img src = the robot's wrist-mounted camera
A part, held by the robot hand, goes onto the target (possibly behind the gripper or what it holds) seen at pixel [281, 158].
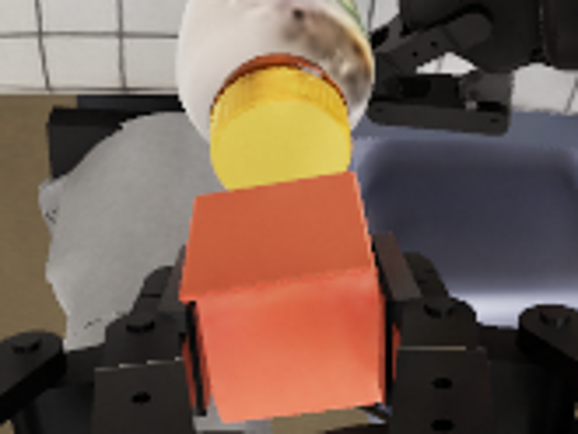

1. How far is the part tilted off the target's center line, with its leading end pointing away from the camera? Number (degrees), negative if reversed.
9
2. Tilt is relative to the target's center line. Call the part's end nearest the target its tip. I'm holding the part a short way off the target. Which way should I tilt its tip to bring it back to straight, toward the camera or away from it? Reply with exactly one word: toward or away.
toward
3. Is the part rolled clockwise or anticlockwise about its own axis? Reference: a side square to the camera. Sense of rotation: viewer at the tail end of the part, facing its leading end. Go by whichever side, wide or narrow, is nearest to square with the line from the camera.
anticlockwise
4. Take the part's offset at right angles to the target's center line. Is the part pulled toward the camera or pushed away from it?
pulled
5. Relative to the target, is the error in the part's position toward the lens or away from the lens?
Toward the lens
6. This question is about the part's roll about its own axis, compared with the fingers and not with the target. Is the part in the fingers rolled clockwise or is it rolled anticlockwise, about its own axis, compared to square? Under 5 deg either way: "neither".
anticlockwise
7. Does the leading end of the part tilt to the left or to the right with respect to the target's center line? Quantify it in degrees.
right, 1 deg
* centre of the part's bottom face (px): (287, 247)
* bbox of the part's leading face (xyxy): [192, 167, 371, 315]
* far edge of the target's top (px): (284, 210)
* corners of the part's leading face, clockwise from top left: (192, 193), (354, 167), (371, 294), (228, 315)
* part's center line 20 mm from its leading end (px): (289, 304)
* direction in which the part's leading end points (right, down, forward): [0.01, -0.56, 0.83]
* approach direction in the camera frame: [-0.01, -0.68, 0.73]
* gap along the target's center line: 37.4 mm
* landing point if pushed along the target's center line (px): (280, 147)
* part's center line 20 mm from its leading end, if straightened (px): (291, 314)
